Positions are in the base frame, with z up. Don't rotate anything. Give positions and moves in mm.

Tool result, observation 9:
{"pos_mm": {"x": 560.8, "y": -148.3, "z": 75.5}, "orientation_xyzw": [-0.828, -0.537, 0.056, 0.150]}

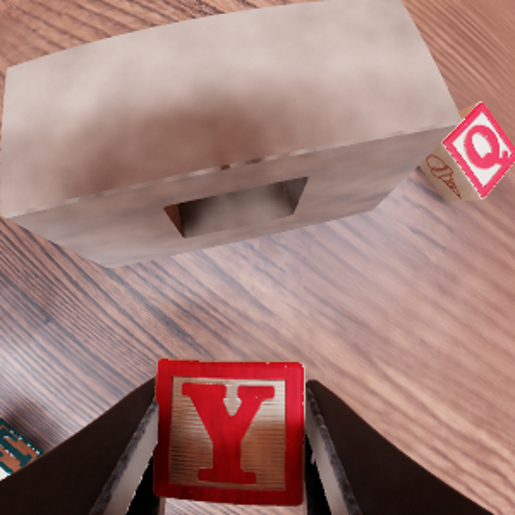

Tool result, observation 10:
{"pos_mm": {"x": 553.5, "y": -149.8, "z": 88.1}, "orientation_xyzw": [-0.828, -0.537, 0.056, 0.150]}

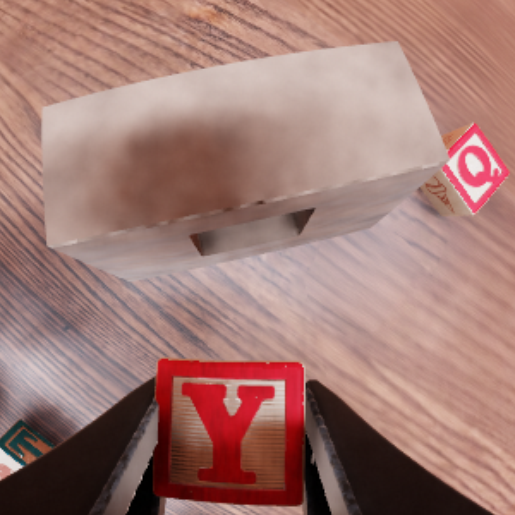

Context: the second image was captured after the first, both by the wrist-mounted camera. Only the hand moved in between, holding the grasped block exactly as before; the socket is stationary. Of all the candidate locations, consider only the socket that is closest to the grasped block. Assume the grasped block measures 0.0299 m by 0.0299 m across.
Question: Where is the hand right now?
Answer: {"x": 553.5, "y": -149.8, "z": 88.1}
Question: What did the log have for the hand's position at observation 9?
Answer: {"x": 560.8, "y": -148.3, "z": 75.5}
